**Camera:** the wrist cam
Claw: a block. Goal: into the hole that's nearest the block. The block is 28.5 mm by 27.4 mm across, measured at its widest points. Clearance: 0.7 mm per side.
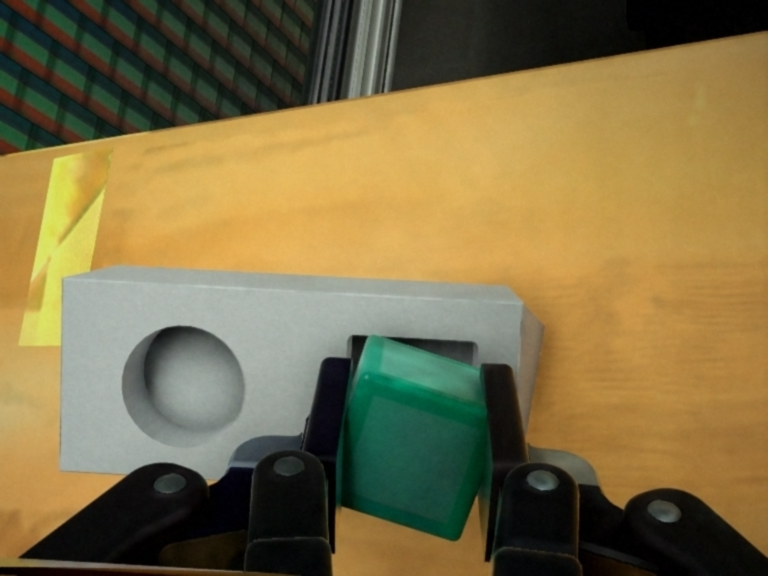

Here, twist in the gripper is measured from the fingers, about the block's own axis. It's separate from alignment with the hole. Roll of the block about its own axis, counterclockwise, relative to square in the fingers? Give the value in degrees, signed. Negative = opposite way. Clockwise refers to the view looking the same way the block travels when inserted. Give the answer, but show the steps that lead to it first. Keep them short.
Across its leading end, its midline runs from x=350, y=388 to x=472, y=428
Square in the fingers, that would run from x=347, y=404 to x=476, y=412
So it's rolled about 15° clockwise
So: -15
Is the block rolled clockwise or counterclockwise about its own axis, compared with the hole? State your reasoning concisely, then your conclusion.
Across its leading end, its midline runs from x=350, y=388 to x=472, y=428
Matched to the hole, that would run from x=347, y=404 to x=476, y=411
So it's rolled about 15° clockwise
So: Clockwise
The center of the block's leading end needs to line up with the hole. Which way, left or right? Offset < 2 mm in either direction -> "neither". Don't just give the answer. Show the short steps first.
Leading end at x=411, y=408, hole at x=409, y=400
Gap along the axis ≈ 8.4 mm
Pushed straight in, it lands at x=411, y=399
Its miss has a component of 2.3 px right
Scale that way ≈ 4.36 px/mm
Offset = 2.3 / 4.36 = 0.5 mm
So: neither
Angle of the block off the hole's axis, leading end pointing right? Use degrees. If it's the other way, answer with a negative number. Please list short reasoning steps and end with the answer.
Leading end at x=411, y=408
20 mm back along its center line: x=411, y=442
If it were straight, that would be at x=410, y=431
The difference has a component of 0.5 px right
At about 5.04 px/mm, that's 0.5 / 5.04 = 0.1 mm
Its tail end leans asin(0.1 / 20) = 0° that way
So: 0
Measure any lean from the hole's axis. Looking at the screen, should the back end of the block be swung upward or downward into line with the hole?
upward
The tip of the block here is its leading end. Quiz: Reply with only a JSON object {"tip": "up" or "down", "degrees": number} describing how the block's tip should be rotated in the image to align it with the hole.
{"tip": "down", "degrees": 6}
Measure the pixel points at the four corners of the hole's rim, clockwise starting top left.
x=347, y=334, x=478, y=341, x=471, y=465, x=341, y=457
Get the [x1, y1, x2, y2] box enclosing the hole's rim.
[341, 334, 478, 465]
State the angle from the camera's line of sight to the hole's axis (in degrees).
13
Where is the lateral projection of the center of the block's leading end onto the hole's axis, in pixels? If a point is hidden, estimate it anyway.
x=409, y=408
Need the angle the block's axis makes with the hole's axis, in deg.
6
